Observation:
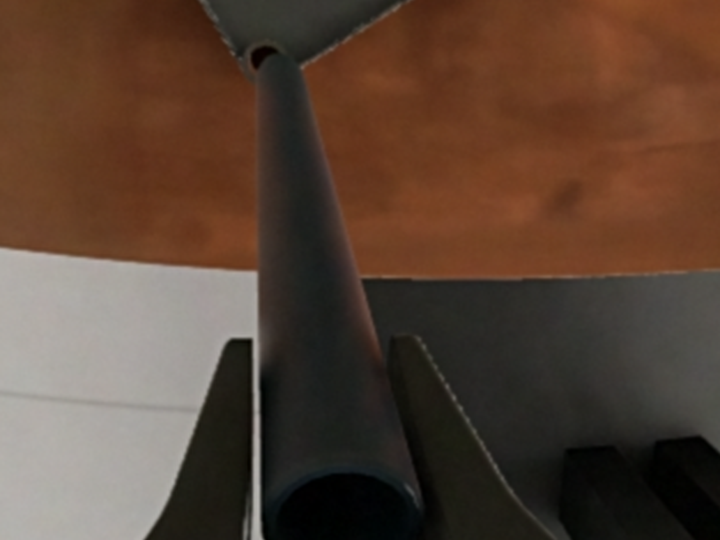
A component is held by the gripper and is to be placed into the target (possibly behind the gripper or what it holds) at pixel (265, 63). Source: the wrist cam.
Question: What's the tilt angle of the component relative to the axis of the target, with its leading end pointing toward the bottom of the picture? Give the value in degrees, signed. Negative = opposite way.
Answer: -7.1
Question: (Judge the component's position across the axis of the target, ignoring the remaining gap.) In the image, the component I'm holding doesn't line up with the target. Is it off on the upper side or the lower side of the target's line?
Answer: lower
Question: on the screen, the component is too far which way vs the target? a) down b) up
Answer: a
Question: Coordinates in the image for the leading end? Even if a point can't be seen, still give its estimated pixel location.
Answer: (278, 71)
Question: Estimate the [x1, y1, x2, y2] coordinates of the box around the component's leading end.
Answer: [259, 53, 296, 89]
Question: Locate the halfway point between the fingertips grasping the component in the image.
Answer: (320, 362)
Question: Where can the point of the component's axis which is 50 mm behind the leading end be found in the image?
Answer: (282, 99)
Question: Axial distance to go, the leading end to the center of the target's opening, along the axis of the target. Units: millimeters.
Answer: Hard to tell from nearly end-on: about 0 to 38 mm. A look from the side would settle it.
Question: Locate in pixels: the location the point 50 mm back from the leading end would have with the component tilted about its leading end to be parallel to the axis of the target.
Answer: (279, 78)
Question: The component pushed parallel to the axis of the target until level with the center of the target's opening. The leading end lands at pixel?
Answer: (278, 69)
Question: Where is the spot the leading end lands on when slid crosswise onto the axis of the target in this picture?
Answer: (265, 65)
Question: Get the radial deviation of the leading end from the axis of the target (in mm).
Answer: 5.0 mm
